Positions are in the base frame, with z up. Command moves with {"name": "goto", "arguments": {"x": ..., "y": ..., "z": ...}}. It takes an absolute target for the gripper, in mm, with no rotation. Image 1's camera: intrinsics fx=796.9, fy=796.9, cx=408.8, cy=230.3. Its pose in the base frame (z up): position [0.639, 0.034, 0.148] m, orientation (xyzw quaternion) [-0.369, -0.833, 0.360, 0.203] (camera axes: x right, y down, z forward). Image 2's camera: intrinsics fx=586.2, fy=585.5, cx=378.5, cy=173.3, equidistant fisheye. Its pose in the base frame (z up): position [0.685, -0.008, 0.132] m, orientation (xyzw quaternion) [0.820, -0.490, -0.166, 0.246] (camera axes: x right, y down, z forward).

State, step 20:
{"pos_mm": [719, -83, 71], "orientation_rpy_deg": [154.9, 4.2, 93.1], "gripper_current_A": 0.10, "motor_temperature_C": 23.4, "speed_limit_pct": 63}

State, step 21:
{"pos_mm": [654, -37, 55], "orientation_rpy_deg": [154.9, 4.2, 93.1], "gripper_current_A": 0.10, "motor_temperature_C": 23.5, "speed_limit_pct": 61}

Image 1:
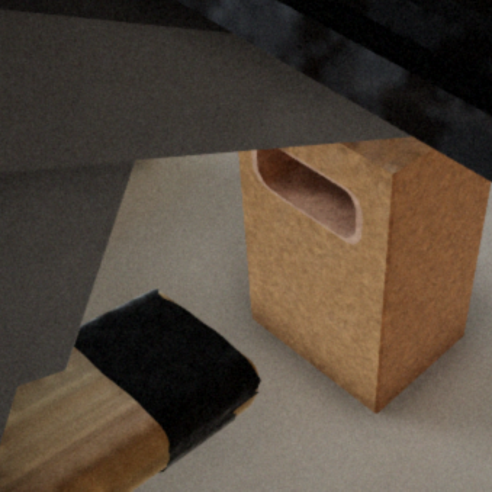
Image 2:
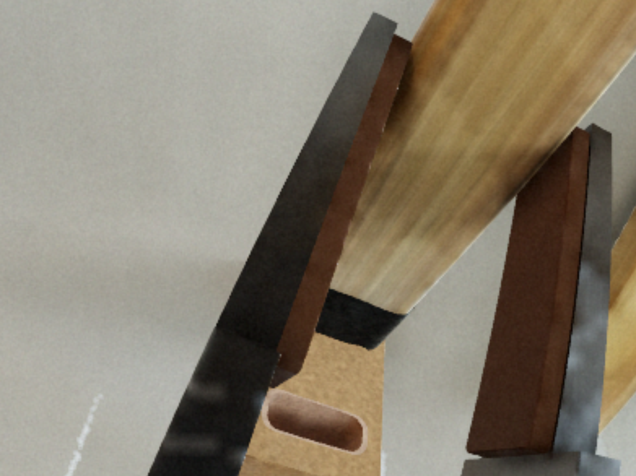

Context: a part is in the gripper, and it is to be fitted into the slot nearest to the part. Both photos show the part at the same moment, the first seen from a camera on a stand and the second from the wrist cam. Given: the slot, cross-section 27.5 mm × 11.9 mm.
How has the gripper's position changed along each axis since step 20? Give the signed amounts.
[-65, 46, -16]
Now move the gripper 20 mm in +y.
{"name": "goto", "arguments": {"x": 654, "y": -17, "z": 55}}
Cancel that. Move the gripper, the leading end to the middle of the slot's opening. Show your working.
Now at [654, -37, 55]
Move by [-35, -13, 5]
x: 654 - 35 = 619
y: -37 - 13 = -50
z: 55 + 5 = 60
Final answer: {"name": "goto", "arguments": {"x": 619, "y": -50, "z": 60}}
